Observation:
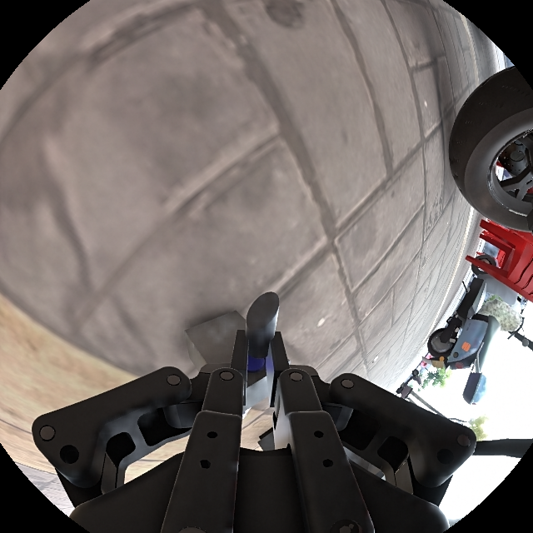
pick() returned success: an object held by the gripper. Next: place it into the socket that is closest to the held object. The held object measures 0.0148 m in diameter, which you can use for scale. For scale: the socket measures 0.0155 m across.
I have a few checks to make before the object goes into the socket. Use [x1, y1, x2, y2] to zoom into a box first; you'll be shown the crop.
[220, 260, 360, 400]
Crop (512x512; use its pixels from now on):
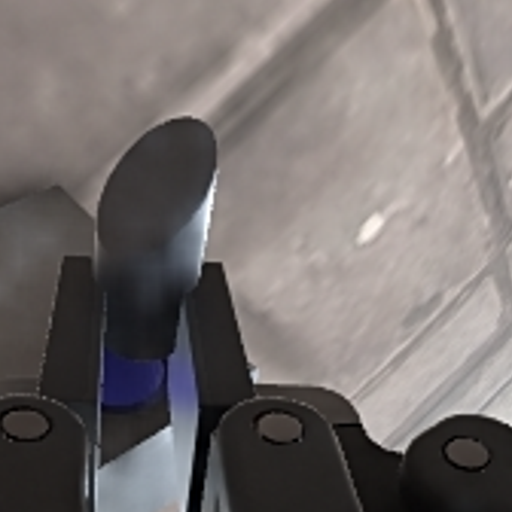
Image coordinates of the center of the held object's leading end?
(139, 331)
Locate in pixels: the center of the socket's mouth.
(116, 367)
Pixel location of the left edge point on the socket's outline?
(68, 361)
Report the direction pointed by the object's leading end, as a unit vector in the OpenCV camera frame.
[-0.09, 0.88, 0.47]
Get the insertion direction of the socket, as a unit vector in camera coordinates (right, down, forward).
[-0.10, 0.88, 0.47]
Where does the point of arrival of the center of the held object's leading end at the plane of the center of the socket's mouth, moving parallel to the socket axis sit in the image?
(134, 378)
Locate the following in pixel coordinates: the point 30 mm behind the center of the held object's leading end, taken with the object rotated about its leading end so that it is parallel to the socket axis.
(157, 181)
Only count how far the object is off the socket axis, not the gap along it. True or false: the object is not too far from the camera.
True
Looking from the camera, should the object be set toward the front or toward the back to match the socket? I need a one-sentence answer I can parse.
It should be set toward the back.
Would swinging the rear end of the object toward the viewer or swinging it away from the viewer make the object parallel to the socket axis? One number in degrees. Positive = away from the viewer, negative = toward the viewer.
0
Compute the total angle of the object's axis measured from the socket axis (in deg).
1°
